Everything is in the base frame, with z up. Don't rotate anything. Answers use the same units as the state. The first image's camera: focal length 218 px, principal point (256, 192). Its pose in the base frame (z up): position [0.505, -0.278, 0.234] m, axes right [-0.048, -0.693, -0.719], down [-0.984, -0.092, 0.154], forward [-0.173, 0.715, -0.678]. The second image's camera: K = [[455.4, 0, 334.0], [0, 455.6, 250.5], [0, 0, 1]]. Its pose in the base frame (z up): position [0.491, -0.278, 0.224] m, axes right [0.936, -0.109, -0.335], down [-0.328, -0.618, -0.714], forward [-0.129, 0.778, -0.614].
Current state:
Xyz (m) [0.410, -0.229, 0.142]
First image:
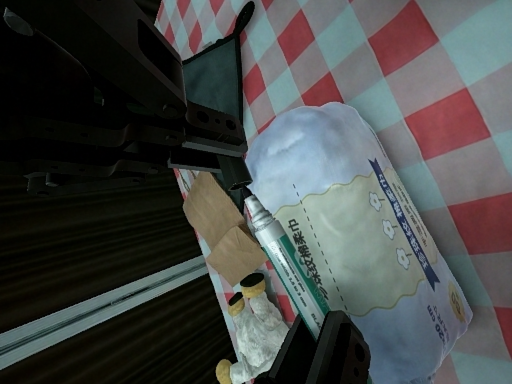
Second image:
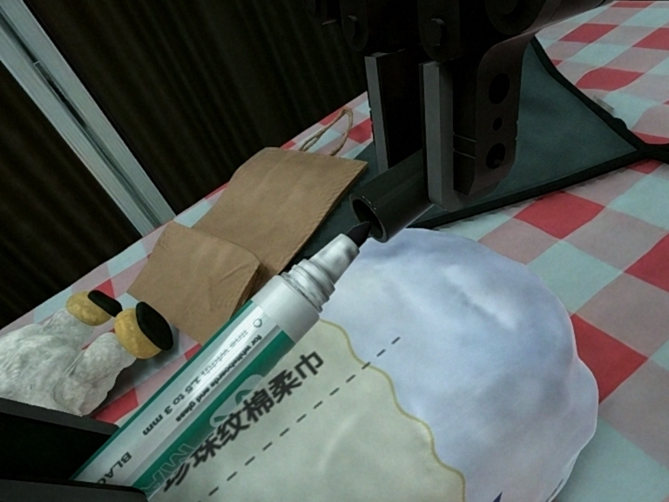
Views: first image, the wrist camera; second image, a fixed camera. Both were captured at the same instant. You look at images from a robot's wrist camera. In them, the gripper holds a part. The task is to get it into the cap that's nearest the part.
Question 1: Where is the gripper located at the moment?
[0.410, -0.229, 0.142]
